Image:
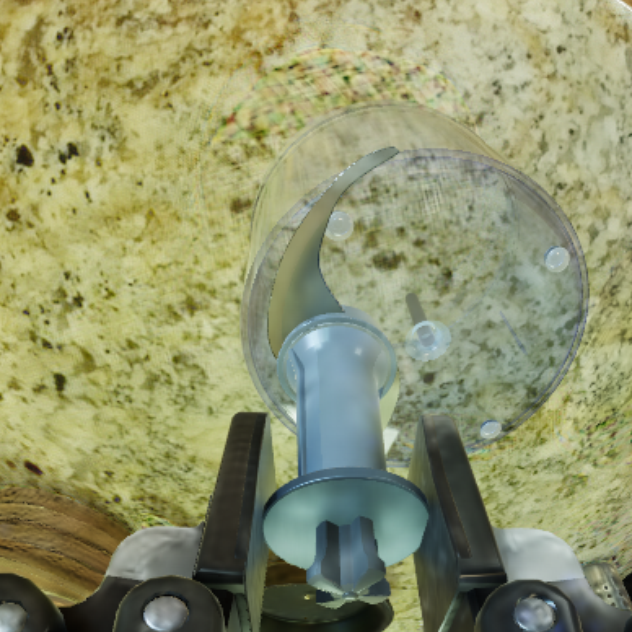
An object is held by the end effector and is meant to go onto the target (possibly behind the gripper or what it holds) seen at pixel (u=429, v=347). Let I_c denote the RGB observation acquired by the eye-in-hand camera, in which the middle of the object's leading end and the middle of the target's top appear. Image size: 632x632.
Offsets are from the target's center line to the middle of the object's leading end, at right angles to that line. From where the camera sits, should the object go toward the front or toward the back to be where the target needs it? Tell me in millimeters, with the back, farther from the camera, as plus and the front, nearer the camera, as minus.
+20.6 mm
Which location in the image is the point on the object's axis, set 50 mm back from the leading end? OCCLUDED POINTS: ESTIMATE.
(344, 501)
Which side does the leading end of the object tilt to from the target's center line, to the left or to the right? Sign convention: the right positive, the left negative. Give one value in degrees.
+0.7
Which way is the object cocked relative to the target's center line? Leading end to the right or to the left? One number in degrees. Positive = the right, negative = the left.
+0.7
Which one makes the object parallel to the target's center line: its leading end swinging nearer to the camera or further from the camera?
Nearer
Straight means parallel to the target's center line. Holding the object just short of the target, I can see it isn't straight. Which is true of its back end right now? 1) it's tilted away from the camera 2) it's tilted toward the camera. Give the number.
2
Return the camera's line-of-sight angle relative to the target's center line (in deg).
35.6°
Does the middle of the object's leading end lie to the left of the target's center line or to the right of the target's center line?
Left
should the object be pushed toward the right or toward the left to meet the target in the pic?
toward the right
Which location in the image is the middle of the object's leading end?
(336, 349)
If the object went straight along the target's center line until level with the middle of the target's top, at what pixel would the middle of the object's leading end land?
(332, 313)
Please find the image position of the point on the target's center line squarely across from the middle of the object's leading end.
(444, 385)
